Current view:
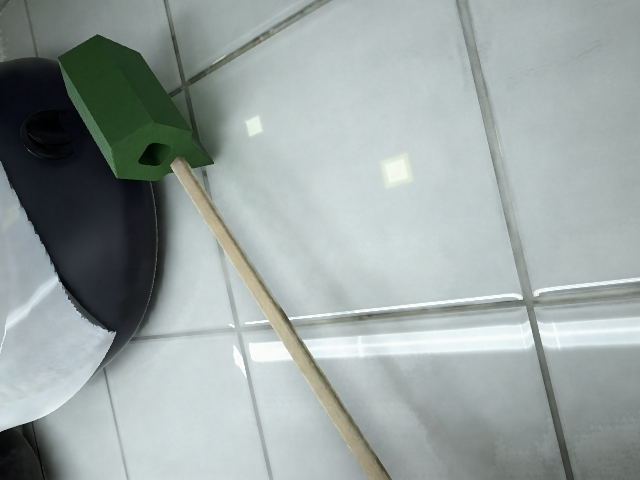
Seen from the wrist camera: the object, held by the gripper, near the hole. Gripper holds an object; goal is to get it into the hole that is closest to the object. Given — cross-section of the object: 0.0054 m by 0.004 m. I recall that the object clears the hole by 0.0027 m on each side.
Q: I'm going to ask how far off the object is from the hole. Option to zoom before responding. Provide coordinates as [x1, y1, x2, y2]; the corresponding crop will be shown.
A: [120, 130, 220, 230]
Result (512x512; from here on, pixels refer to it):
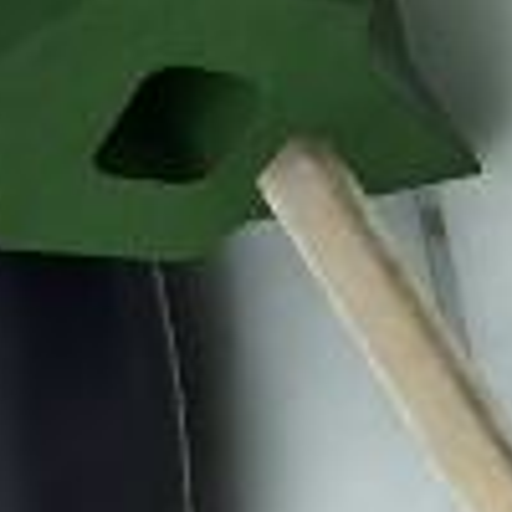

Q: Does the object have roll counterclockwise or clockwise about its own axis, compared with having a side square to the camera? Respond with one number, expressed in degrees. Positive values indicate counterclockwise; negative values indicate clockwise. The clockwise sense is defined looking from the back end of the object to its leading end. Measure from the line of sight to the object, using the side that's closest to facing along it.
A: +32

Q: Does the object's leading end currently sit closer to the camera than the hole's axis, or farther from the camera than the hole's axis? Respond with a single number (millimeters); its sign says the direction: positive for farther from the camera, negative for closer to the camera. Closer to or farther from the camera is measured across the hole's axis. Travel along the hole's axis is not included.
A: +3

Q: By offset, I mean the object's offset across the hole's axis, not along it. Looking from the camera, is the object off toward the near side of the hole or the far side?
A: Far side

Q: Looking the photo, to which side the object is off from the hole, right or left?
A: Right

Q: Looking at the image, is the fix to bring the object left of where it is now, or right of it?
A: The fix is to bring it left.

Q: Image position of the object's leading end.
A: [295, 164]

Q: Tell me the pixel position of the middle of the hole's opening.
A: [180, 126]

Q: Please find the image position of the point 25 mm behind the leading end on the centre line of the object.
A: [468, 434]

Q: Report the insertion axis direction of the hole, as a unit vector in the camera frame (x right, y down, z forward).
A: [-0.57, -0.79, 0.21]

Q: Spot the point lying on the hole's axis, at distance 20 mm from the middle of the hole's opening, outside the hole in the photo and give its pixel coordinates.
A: [318, 346]

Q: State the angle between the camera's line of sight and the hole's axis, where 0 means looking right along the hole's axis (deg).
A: 53°

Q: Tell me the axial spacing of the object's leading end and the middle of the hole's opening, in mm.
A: 4 mm

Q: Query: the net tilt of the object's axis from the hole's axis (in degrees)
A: 0°
